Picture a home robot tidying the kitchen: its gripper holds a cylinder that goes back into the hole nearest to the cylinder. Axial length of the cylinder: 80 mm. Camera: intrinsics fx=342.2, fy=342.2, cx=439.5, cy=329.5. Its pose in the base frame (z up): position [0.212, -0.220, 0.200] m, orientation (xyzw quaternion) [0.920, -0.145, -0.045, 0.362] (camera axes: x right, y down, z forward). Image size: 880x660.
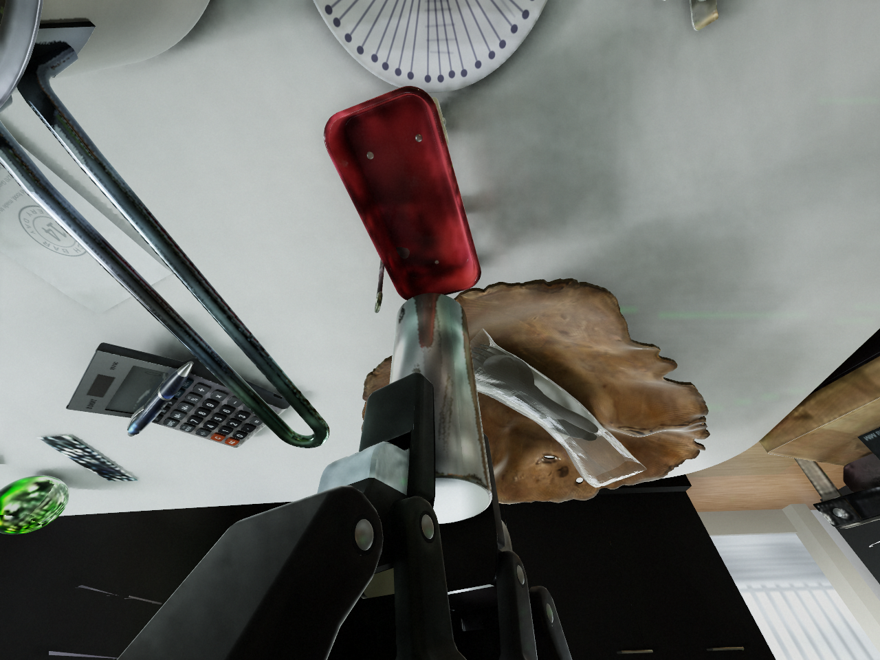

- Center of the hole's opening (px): [413, 217]
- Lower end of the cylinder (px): [431, 321]
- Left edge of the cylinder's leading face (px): [395, 320]
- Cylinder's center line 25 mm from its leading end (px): [432, 360]
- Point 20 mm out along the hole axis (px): [411, 238]
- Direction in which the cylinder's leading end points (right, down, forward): [-0.03, -0.66, 0.75]
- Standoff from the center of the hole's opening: 38.1 mm
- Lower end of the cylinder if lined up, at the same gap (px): [410, 260]
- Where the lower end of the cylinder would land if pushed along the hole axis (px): [431, 274]
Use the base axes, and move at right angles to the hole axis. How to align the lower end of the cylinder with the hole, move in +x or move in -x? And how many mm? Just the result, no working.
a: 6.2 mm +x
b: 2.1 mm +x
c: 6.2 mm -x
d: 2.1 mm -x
b
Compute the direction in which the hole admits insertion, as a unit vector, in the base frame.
[0.00, 0.00, -1.00]
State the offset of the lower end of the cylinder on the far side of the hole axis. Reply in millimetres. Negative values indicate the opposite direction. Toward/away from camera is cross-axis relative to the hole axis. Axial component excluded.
+31.6
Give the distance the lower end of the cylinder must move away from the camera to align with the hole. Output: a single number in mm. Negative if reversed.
-31.6
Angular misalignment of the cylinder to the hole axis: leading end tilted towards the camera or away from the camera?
Away
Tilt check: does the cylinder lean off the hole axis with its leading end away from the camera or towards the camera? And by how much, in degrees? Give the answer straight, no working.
1.7 degrees away
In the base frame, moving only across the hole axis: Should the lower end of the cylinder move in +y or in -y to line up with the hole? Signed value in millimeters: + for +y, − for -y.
+33.0
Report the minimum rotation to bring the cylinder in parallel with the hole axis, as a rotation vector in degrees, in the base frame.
[1, -1, 0]
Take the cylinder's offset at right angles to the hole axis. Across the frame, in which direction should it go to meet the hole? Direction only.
left
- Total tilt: 1.8 degrees
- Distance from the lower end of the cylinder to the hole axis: 33.1 mm
